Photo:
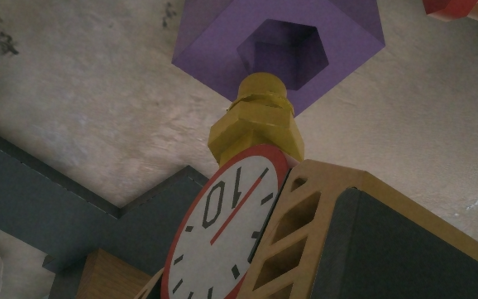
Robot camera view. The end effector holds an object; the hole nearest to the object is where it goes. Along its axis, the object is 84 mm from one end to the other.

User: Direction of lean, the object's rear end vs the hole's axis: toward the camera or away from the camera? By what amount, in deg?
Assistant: toward, 1 degree
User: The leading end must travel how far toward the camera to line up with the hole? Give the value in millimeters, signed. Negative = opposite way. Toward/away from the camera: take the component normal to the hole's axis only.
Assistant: 6.5
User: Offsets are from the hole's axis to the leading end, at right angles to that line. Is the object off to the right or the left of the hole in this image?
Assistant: The left
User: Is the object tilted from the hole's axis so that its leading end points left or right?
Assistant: right
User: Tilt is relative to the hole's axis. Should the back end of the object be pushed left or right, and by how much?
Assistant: Right, 2°
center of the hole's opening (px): (282, 56)
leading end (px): (263, 88)
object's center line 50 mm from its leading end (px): (249, 213)
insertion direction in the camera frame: [0.06, -0.71, 0.70]
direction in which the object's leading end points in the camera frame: [0.10, -0.69, 0.72]
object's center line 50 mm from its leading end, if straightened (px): (257, 217)
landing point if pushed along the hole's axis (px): (263, 72)
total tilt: 3 degrees
